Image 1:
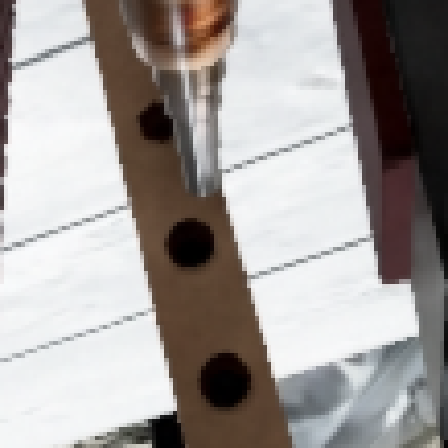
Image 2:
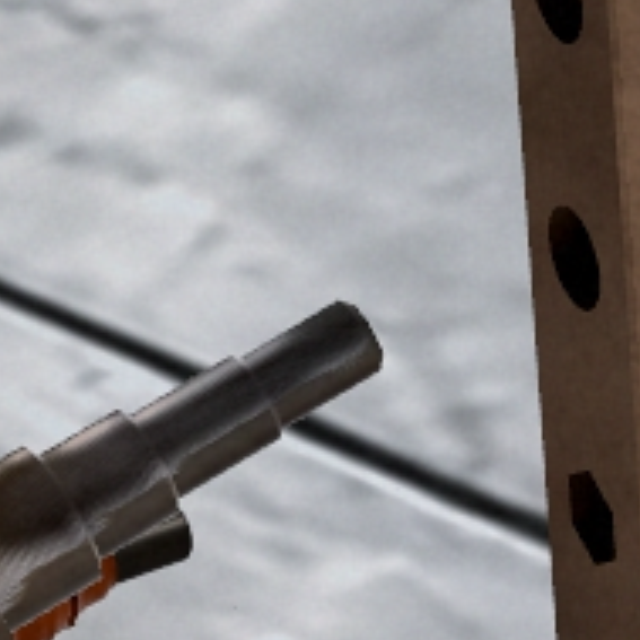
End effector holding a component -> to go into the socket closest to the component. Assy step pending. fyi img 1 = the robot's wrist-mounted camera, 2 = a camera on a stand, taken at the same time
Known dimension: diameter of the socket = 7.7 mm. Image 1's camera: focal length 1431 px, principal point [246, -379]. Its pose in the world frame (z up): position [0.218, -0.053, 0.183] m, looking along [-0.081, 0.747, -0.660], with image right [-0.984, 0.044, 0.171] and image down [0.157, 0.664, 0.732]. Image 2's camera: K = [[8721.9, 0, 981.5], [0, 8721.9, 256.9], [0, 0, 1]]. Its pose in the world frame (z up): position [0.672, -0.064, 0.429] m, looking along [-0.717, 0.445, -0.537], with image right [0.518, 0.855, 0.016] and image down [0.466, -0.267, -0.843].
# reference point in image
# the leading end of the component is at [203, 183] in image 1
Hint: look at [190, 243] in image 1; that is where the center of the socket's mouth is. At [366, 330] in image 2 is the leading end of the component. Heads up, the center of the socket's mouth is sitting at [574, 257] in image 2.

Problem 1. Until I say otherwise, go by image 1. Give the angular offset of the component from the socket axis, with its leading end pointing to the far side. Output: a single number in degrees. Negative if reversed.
-18
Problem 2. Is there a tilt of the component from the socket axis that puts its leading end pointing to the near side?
Yes
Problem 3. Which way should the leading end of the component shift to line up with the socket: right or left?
Left
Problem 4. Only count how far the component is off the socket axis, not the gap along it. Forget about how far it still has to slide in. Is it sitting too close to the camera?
No
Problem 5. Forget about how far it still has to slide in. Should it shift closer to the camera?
Yes
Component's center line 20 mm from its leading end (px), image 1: [192, 92]
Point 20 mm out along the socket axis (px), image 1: [182, 196]
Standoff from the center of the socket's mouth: 14.4 mm
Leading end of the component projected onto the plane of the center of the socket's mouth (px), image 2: [551, 276]
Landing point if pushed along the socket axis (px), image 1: [208, 217]
